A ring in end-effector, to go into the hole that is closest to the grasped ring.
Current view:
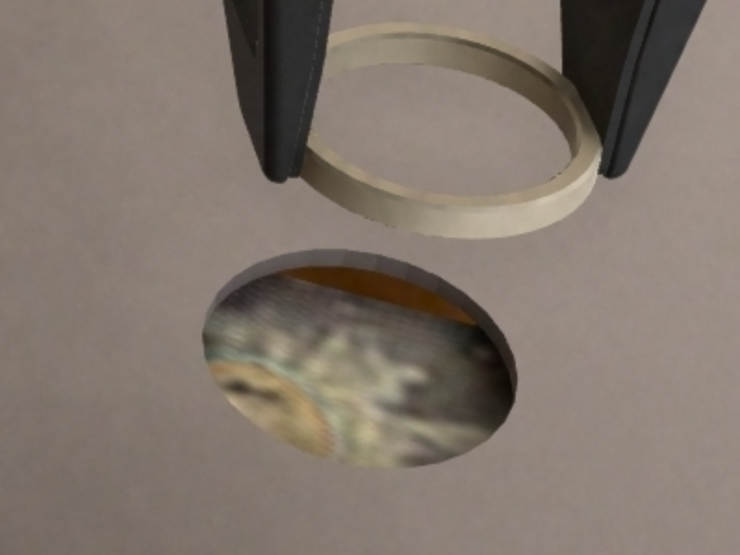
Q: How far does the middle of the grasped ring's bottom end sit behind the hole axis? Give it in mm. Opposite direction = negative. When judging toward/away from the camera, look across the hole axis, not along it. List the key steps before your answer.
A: Leading end at [434, 143], hole at [360, 357]
Gap along the axis ≈ 29.4 mm
Pushed straight in, it lands at [374, 376]
Its miss has a component of 15.3 px toward the viewer
Scale that way ≈ 6.94 px/mm
Offset = 15.3 / 6.94 = 2.2 mm
=> -2.2
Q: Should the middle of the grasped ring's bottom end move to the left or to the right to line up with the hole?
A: Left
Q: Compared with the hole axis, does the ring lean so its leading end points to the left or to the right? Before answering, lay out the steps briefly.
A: Leading end at [434, 143]
10 mm back along its center line: [452, 53]
If it were straight, that would be at [455, 60]
The difference has a component of 4.3 px to the left
At about 11.0 px/mm, that's 4.3 / 11.0 = 0.4 mm
Its top leans asin(0.4 / 10) = 2° that way, so its leading end points to the right
=> Right
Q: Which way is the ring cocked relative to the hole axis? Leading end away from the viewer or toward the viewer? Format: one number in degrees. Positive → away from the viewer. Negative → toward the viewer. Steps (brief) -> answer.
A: If it were straight, the ring would be seen about 51° from end-on
It's seen about 57° from end-on
Its top leans 57 - 51 = 6° away from the viewer, so its leading end points toward the viewer
=> -6
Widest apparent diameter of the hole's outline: 321 px
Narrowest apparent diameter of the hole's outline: 207 px
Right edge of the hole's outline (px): [517, 397]
